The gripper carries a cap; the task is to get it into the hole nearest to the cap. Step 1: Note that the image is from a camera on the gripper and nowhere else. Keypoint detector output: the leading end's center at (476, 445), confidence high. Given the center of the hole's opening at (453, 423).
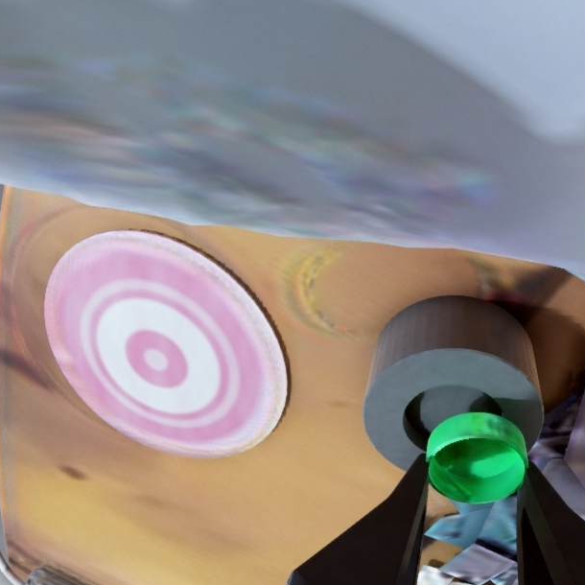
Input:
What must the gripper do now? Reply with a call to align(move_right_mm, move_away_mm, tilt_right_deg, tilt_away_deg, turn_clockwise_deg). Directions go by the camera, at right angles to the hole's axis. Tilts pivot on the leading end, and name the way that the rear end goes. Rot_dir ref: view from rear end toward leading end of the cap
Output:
align(-6.9, -3.1, 1, 1, 0)

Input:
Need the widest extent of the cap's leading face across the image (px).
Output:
97

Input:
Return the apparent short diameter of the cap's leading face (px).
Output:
68

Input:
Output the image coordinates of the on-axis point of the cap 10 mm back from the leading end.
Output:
(476, 469)

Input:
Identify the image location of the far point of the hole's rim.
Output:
(454, 457)

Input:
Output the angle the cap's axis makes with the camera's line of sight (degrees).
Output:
45

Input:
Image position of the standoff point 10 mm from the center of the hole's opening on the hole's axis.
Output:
(453, 446)

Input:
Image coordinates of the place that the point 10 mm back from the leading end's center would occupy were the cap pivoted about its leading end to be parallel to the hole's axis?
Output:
(477, 470)

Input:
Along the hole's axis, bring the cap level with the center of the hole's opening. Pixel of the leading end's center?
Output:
(475, 430)

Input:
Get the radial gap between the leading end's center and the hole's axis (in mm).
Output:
8

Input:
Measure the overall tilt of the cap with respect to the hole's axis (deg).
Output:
1
